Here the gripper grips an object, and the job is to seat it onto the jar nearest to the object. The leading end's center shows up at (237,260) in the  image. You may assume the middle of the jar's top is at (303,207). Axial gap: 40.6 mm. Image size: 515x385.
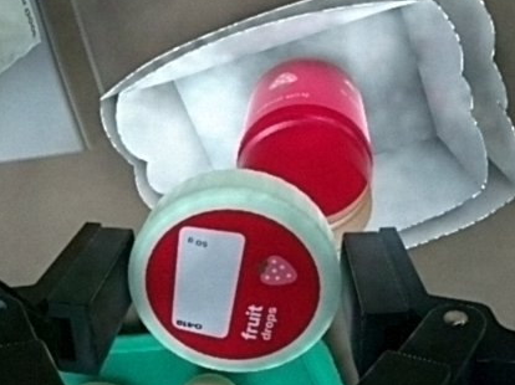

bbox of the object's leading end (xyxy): [140, 168, 336, 341]
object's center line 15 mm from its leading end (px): (233,285)
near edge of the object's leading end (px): (243,168)
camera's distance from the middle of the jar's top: 20.6 cm
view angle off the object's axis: 26 degrees
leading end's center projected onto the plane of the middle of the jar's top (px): (249,184)
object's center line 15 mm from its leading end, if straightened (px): (231,296)
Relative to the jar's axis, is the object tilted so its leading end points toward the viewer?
no
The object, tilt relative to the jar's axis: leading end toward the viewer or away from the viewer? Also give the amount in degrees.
away, 15 degrees
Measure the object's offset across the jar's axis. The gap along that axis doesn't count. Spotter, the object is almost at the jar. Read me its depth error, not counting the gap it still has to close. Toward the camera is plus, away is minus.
+7 mm
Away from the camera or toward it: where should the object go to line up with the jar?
Away from it
